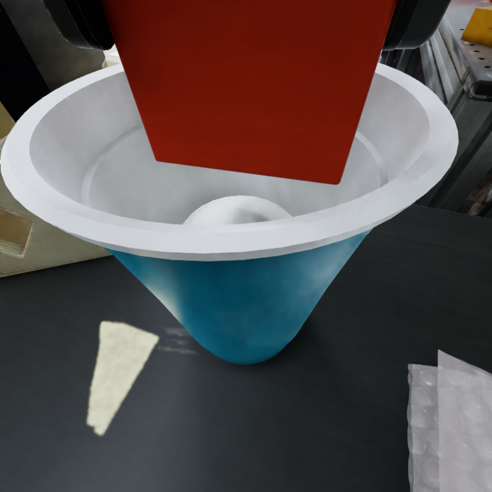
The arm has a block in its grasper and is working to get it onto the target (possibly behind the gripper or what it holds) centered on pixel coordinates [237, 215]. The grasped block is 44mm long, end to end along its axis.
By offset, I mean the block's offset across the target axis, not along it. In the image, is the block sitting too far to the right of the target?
Yes

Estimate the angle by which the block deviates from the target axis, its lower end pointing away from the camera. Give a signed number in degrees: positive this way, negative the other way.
1

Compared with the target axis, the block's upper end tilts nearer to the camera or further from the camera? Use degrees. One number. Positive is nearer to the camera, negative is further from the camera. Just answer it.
1

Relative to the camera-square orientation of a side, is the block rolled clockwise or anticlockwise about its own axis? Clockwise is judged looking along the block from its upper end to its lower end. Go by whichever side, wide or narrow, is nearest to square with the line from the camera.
Clockwise
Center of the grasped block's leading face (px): [261, 129]
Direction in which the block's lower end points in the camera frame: [0.03, 0.63, 0.77]
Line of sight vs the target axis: 47°
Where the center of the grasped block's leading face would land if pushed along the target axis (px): [260, 213]
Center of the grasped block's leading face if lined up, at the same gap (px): [230, 131]
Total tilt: 1°
